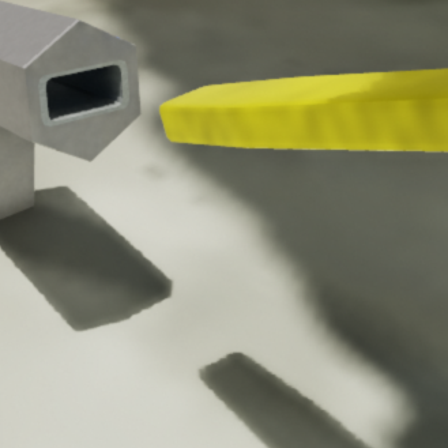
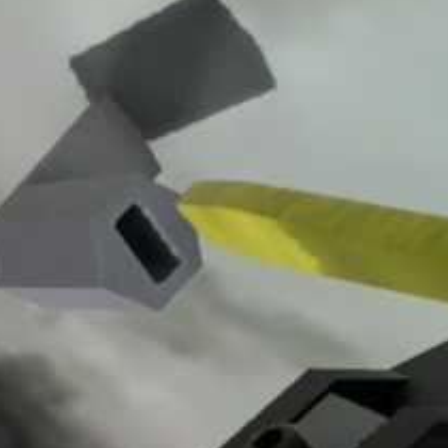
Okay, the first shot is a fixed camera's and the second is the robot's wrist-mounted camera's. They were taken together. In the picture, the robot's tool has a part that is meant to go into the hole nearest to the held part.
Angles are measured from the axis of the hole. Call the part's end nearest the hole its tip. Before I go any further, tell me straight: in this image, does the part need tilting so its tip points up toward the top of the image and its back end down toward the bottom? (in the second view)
No

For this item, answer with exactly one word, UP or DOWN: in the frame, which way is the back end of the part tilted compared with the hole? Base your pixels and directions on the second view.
DOWN

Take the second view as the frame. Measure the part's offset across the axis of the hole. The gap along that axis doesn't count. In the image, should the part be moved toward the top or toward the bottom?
Bottom

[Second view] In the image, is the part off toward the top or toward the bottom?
Top

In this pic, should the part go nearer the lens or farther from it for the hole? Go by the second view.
Farther

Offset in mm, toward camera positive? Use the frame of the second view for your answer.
3.0 mm

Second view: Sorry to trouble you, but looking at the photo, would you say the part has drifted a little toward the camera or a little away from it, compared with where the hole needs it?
toward

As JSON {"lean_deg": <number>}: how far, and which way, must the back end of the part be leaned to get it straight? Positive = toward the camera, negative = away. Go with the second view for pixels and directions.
{"lean_deg": -10}

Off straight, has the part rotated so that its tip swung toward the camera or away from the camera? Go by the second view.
Away from the camera

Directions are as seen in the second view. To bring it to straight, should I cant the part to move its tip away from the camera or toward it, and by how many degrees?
Tip toward the camera, 10°

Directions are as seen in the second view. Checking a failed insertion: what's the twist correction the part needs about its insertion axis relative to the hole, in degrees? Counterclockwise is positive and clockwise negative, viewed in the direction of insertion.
-7°

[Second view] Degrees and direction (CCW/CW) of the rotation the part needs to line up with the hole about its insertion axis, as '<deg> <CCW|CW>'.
7 CW

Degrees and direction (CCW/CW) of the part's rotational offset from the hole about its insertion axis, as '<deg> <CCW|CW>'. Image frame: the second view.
7 CCW
